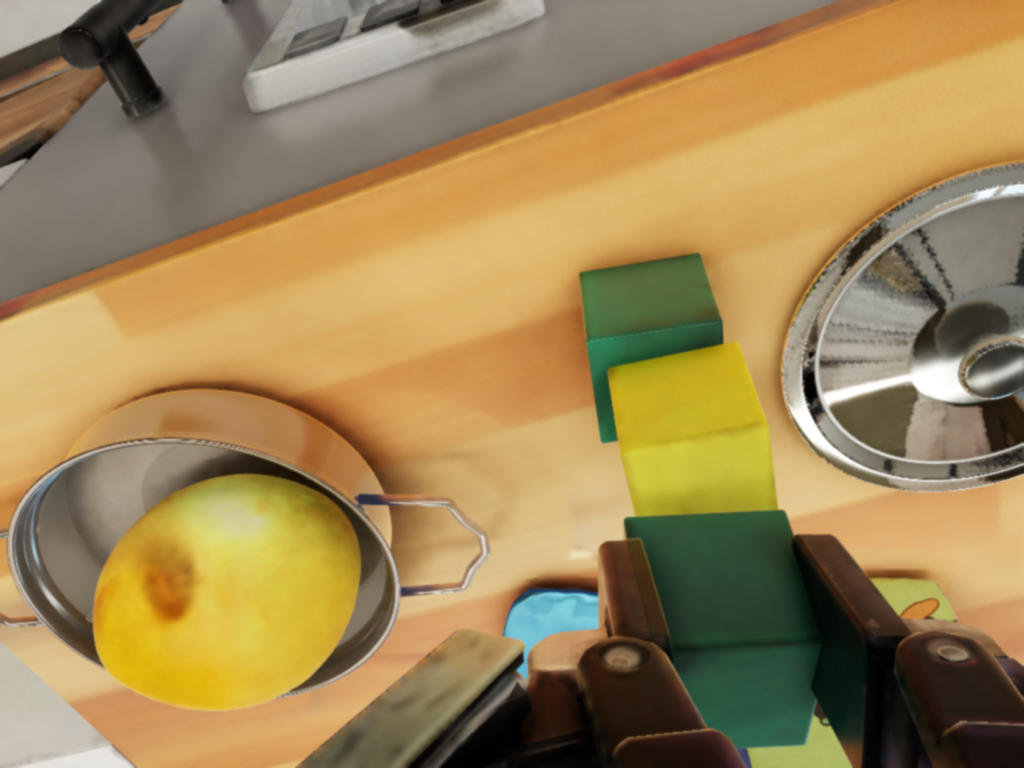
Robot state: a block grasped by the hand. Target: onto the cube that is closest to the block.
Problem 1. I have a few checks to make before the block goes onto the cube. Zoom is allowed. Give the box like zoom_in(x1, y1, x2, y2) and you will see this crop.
zoom_in(480, 278, 970, 768)
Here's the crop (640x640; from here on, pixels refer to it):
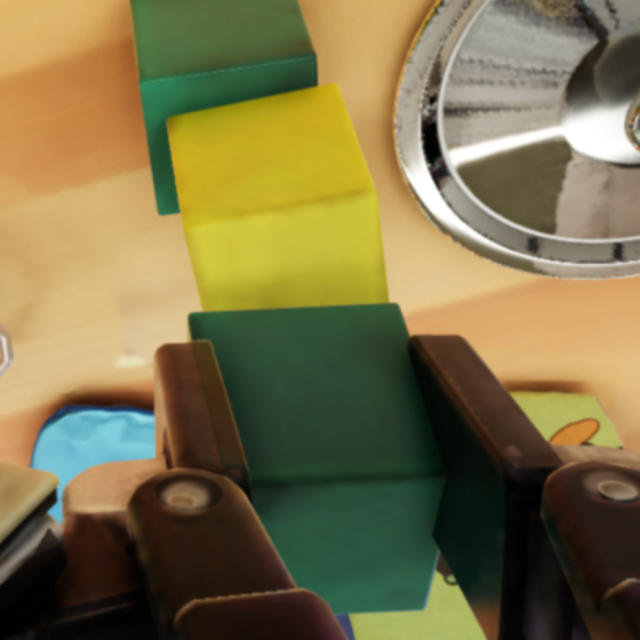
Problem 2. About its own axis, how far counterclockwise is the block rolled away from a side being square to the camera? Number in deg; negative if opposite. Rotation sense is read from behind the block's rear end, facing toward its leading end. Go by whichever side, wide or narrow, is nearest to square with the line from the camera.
-13
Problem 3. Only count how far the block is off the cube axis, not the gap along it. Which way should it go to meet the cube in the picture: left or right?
Right
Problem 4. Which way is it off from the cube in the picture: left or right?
Left
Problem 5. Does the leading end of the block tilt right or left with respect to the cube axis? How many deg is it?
1° left
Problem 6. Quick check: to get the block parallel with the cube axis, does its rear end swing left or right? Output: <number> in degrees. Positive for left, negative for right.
1
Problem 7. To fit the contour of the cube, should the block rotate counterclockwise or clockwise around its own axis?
Counterclockwise
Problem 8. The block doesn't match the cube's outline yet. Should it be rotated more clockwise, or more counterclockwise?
It should be rotated more counterclockwise.
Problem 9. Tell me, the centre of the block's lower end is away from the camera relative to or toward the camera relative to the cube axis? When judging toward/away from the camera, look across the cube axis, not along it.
Away
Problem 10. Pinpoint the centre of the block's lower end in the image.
(285, 377)
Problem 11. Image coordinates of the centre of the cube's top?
(293, 286)
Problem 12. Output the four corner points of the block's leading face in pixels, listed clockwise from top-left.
(186, 310), (399, 299), (375, 438), (182, 447)
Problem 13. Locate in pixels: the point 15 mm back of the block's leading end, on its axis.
(305, 461)
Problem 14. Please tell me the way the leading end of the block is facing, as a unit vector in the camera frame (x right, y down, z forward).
[-0.02, -0.60, 0.80]
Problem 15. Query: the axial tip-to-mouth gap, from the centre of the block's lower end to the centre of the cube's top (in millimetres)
16
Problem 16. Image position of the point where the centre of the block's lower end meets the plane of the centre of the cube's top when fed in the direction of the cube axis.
(268, 298)
